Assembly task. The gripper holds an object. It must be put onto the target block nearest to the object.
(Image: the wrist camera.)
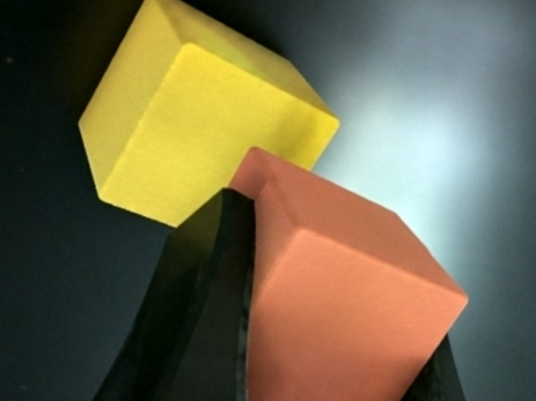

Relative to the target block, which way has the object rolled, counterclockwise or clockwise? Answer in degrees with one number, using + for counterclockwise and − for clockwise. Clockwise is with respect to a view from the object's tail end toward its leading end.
1
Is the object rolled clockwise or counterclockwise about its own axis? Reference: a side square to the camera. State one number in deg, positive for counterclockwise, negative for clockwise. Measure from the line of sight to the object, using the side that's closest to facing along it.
35
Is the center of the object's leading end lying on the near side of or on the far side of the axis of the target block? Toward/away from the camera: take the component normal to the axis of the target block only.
Far side
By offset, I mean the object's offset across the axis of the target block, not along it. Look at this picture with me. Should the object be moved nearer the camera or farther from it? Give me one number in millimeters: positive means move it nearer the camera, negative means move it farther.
+14.1 mm
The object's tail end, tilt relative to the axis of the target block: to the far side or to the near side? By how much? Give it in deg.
6° to the near side
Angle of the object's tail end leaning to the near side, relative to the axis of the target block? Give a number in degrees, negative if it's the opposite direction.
6
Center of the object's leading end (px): (281, 258)
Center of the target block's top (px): (224, 158)
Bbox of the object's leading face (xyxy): [157, 142, 398, 355]
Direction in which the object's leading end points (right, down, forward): [-0.35, -0.47, 0.81]
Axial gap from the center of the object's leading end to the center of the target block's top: 17.4 mm
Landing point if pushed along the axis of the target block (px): (255, 211)
